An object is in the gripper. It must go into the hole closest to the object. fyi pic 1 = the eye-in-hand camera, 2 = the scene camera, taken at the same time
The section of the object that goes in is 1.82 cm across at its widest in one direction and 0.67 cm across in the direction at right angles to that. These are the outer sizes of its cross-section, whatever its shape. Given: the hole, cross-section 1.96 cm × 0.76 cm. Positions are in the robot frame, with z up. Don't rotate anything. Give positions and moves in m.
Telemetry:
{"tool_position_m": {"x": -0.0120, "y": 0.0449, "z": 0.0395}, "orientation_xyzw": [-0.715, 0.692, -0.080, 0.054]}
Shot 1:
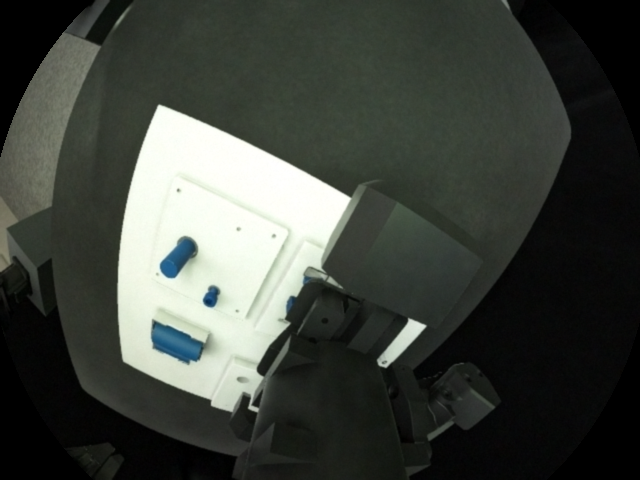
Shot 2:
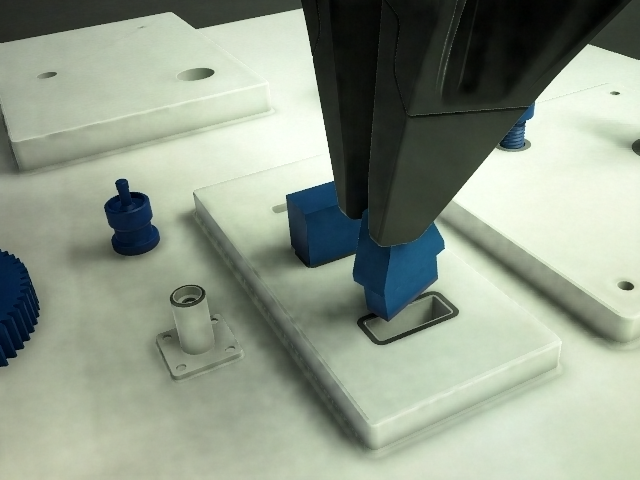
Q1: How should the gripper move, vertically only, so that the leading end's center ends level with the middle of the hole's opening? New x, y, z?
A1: {"x": -0.0120, "y": 0.0449, "z": 0.0365}

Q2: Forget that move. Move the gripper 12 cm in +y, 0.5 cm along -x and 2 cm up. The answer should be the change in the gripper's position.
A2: {"x": -0.0050, "y": 0.1200, "z": 0.0200}
